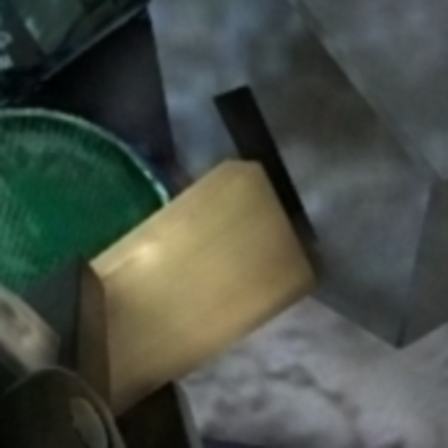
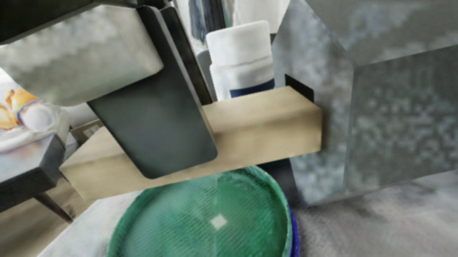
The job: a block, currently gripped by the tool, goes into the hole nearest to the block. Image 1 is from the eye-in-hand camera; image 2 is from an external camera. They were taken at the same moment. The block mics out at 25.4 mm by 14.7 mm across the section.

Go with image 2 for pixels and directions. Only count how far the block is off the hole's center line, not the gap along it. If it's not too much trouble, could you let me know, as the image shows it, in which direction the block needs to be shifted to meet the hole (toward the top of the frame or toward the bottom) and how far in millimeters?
Toward the top of the frame, 5.6 mm
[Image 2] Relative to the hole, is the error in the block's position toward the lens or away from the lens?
Toward the lens
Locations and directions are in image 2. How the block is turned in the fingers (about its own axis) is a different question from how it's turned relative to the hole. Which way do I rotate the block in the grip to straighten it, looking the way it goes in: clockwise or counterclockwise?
clockwise
